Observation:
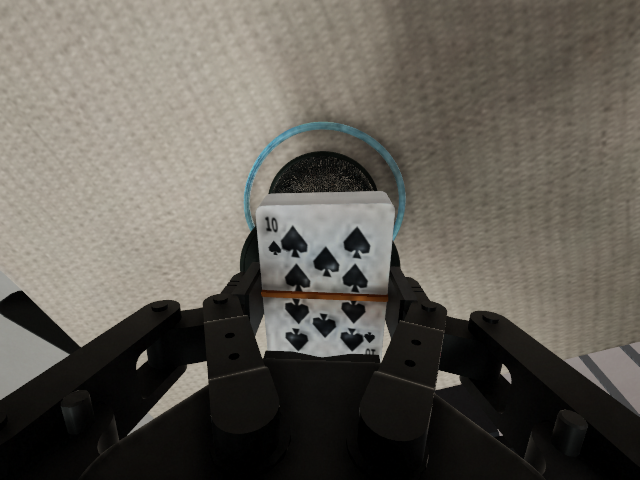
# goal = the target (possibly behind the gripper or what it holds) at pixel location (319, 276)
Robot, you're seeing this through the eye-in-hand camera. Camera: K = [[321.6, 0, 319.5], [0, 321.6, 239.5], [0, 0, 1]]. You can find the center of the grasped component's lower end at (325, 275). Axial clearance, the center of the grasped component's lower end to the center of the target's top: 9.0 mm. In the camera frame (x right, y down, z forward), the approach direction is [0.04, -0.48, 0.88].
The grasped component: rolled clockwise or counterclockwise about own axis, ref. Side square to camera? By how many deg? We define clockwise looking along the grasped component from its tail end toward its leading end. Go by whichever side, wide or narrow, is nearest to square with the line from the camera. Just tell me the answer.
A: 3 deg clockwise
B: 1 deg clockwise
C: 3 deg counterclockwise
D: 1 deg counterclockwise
C
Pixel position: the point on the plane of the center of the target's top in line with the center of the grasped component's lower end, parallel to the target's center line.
(326, 265)
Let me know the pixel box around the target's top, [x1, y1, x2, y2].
[239, 201, 400, 335]
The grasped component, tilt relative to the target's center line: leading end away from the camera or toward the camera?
Away
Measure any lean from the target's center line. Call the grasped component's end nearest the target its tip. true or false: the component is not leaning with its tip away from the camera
false
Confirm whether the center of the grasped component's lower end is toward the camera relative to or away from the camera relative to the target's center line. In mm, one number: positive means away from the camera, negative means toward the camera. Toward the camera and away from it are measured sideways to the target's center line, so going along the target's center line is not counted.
-8
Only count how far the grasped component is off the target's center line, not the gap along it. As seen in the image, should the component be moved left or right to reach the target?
Left
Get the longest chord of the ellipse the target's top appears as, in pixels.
162
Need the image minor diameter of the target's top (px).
133
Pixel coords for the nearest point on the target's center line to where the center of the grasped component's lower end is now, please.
(318, 287)
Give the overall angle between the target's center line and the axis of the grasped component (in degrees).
5
